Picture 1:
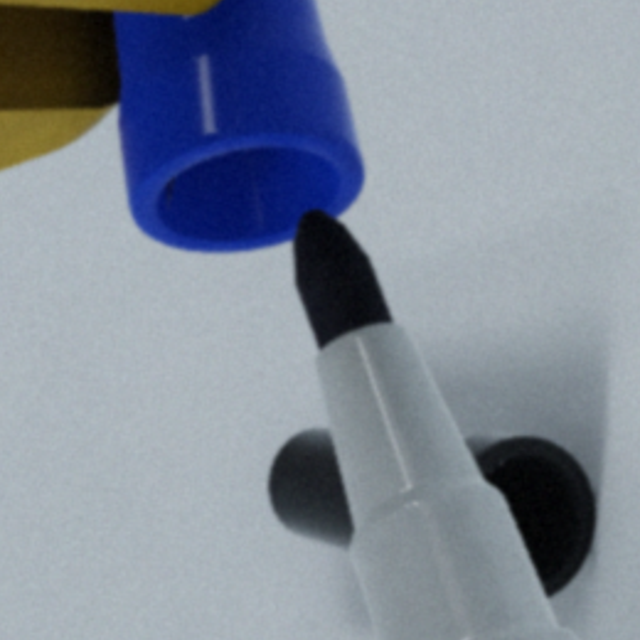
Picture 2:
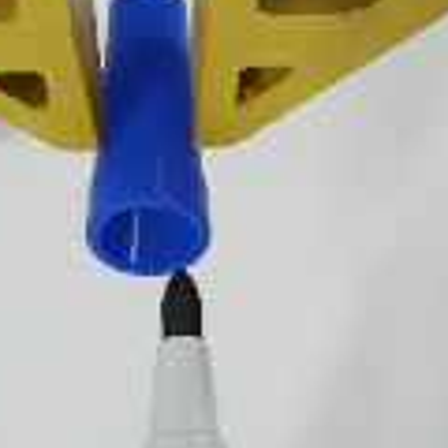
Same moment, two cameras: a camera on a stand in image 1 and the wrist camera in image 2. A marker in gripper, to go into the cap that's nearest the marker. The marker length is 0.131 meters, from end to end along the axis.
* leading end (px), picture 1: (310, 212)
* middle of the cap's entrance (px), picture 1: (248, 196)
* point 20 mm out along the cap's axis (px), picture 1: (304, 502)
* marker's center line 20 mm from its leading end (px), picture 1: (426, 523)
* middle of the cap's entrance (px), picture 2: (148, 240)
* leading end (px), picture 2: (180, 270)
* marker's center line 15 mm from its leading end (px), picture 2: (183, 401)
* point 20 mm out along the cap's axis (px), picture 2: (149, 403)
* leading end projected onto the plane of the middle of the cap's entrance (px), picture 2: (180, 248)
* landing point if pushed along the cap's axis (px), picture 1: (302, 170)

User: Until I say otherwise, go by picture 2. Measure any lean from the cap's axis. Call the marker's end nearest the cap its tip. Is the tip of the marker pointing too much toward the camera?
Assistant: Yes

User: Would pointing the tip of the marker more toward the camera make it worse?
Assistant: Yes

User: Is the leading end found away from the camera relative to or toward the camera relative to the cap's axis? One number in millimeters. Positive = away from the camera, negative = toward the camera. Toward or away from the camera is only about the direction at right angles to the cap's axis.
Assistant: 1

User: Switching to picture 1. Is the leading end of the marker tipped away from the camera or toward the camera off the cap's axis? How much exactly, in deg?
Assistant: toward, 7 deg

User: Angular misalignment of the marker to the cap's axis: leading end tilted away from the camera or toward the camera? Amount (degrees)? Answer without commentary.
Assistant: toward, 7 deg
